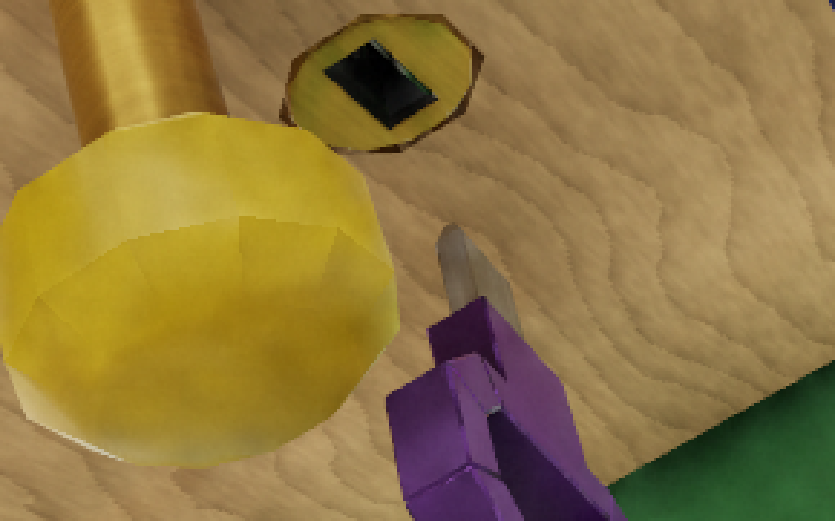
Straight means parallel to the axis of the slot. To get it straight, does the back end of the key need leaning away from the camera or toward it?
Away from the camera

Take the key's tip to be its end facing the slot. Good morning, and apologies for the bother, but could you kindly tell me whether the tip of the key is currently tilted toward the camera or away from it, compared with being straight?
Away

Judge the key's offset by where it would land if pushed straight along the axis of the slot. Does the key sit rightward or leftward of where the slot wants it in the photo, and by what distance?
Rightward, 2.7 mm

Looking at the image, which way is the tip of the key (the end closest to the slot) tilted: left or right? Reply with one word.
right

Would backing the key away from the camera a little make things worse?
Yes

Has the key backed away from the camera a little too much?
Yes
